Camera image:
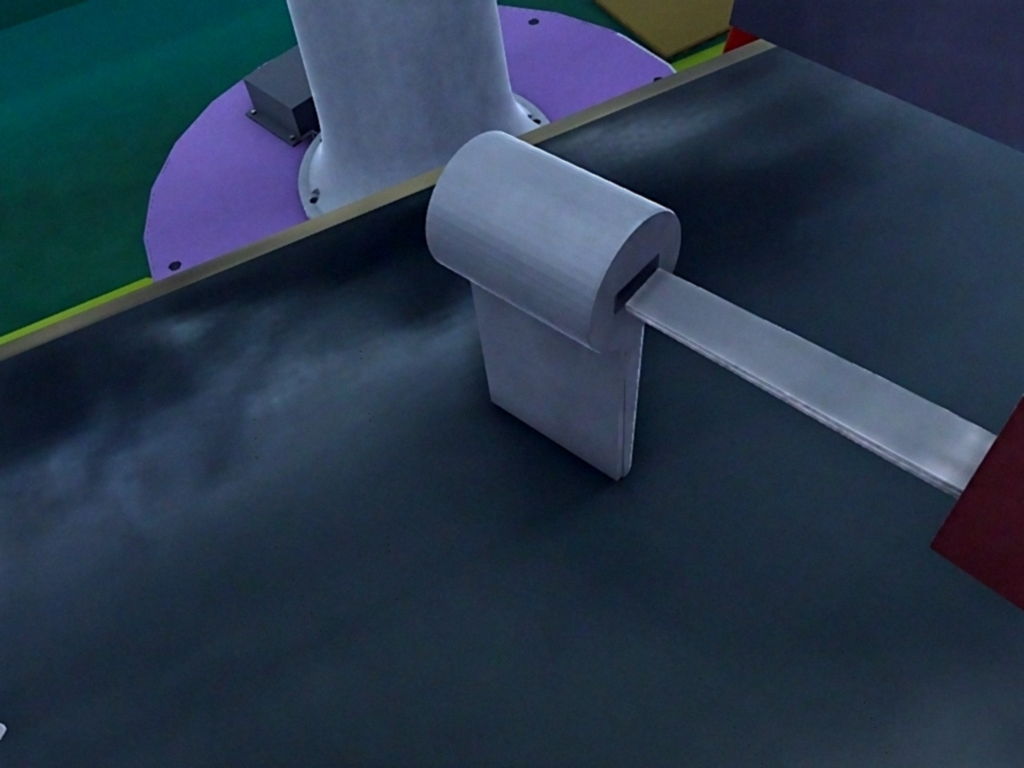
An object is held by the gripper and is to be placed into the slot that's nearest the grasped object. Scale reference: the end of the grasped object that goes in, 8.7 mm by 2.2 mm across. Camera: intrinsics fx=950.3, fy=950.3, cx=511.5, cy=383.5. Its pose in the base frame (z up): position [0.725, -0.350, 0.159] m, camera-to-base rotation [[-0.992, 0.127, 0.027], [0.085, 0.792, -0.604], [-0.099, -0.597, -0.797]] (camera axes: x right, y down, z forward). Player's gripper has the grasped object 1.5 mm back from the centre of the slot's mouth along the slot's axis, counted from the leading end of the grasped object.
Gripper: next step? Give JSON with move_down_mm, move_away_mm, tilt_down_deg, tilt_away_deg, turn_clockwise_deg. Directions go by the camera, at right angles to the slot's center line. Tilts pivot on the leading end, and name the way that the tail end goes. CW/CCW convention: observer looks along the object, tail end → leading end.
{"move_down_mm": -0.3, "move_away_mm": 0.5, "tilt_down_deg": -1, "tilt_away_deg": 5, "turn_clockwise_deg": 11}
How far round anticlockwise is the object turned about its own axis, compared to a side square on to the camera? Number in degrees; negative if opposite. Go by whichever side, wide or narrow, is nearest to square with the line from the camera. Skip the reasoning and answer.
-28
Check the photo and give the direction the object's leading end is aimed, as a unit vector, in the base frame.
[0.66, -0.75, -0.06]
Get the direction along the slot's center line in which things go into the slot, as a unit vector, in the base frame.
[0.71, -0.71, 0.00]
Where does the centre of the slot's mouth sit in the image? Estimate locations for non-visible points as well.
[636, 283]
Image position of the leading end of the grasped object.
[643, 289]
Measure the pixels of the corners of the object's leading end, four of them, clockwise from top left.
[659, 266], [661, 274], [626, 312], [624, 304]
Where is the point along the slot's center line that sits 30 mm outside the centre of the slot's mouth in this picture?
[815, 376]
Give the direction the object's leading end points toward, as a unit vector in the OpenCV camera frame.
[-0.71, -0.48, 0.52]
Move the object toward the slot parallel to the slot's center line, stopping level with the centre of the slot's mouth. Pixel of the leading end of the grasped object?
[634, 285]
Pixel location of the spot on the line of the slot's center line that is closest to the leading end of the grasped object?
[645, 288]
